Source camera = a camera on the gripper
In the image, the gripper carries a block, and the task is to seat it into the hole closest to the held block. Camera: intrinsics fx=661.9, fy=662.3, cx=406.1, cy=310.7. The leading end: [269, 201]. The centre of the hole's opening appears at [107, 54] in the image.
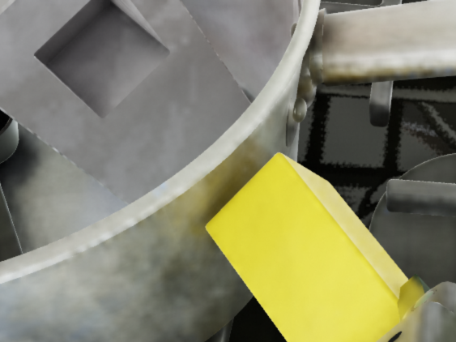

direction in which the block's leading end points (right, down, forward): [-0.60, -0.75, 0.27]
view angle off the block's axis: 59.8°
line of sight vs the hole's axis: 41.5°
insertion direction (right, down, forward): [-0.71, -0.63, 0.30]
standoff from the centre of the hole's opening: 67.0 mm
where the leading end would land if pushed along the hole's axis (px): [119, 68]
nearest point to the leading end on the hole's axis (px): [260, 190]

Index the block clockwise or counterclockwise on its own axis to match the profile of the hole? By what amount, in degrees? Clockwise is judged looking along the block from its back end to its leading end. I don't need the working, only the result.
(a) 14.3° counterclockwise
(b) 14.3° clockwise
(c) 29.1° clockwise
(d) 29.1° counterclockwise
b

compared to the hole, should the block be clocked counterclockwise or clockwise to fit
clockwise

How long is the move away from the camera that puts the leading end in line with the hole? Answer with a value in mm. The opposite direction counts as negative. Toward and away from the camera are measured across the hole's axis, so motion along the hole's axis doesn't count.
-6.3
